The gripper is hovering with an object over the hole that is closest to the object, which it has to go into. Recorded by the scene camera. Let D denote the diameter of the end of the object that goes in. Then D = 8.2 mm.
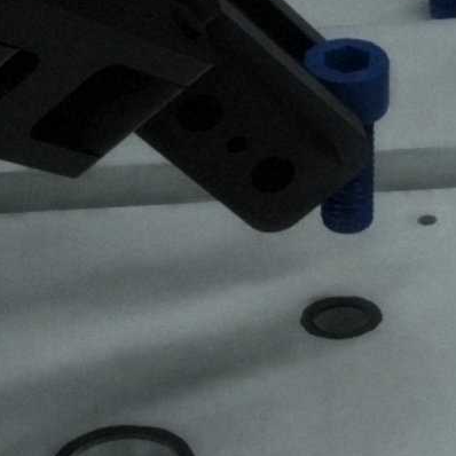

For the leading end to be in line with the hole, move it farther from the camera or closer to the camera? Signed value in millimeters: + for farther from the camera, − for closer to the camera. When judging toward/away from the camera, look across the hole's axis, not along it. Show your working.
Leading end at (347, 219), hole at (341, 317)
Gap along the axis ≈ 15.3 mm
Pushed straight in, it lands at (353, 303)
Its miss has a component of 12.9 px farther from the camera
Scale that way ≈ 3.37 px/mm
Offset = 12.9 / 3.37 = 3.8 mm
=> -3.8

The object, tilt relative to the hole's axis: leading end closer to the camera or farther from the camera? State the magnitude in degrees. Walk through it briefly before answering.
If it were straight, the object would be seen about 60° from end-on
It's seen about 55° from end-on
Its top leans 60 - 55 = 5° closer to the camera, so its leading end points farther from the camera
=> farther, 5 degrees

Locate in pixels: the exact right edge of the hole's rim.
(369, 315)

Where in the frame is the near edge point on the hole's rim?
(342, 332)

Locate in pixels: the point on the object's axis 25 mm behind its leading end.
(346, 78)

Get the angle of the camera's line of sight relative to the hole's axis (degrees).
58 degrees

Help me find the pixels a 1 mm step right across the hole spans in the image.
6.4

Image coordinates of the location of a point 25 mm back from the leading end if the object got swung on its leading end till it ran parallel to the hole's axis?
(335, 72)
